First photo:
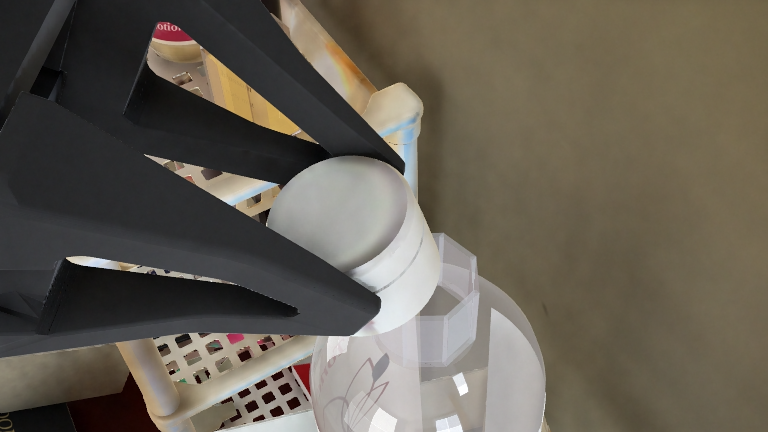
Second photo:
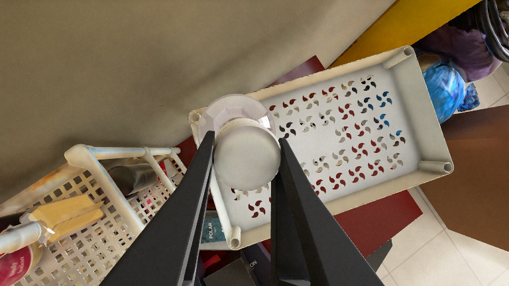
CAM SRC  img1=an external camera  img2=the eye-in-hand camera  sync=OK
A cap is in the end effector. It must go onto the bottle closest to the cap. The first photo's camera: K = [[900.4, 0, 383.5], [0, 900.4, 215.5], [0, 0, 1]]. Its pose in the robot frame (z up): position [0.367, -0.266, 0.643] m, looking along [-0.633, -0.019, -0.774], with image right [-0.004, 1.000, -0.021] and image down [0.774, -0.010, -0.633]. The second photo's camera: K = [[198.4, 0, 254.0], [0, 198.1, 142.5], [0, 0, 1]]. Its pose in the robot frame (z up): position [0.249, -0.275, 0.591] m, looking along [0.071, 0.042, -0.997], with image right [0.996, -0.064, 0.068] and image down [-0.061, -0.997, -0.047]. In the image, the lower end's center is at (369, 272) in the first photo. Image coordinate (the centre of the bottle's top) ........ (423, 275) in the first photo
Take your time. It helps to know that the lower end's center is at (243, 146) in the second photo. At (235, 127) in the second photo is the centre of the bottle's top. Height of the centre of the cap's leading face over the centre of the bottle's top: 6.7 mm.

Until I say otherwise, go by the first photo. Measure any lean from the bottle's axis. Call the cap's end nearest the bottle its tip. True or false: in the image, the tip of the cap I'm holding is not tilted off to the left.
True
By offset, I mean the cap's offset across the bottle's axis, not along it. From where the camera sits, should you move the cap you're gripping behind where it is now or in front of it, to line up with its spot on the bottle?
Behind
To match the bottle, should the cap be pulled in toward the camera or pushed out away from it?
Pushed out
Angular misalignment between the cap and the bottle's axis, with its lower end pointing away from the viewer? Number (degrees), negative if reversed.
3
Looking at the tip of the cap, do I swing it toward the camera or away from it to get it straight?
Toward
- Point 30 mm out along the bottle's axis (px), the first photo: (425, 190)
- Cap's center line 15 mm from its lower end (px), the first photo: (351, 234)
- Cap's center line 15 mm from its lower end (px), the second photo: (245, 153)
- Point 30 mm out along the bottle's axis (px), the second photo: (233, 118)
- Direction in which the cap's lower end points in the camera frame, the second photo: [-0.13, -0.18, 0.98]
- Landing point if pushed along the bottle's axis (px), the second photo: (243, 147)
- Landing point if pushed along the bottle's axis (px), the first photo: (370, 289)
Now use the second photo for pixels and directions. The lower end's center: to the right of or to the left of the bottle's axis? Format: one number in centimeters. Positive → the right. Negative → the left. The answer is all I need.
0.5
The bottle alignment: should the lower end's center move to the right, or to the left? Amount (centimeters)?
0.5 cm left
